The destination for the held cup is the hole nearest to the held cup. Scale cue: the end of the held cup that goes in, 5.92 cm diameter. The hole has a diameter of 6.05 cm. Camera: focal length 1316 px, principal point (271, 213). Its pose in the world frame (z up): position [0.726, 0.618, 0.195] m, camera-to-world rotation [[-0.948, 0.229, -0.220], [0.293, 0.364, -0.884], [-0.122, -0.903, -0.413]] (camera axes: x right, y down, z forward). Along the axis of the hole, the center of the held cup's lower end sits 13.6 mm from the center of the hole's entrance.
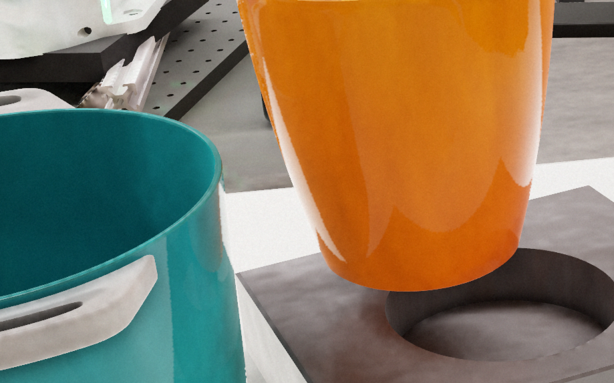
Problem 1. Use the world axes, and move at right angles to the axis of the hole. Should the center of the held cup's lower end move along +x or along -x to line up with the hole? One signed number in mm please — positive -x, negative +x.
+15
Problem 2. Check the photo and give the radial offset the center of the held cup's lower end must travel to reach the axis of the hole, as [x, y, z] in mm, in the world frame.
[-15.5, 14.2, 0.0]
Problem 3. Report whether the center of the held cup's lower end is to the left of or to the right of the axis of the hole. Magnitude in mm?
20 mm left
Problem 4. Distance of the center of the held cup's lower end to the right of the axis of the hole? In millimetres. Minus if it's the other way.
-20
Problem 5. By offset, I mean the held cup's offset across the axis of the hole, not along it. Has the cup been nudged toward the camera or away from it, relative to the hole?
Away from it
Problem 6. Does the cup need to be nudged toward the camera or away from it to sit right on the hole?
Toward it
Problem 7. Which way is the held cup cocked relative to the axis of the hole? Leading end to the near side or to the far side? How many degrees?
0°
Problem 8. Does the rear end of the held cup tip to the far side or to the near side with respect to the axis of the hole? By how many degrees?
0°
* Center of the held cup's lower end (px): (420, 246)
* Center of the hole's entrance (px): (500, 300)
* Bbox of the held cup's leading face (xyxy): [323, 204, 519, 294]
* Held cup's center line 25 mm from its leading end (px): (412, 159)
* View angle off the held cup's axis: 63°
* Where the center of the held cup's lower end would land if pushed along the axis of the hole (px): (424, 291)
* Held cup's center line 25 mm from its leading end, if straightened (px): (413, 159)
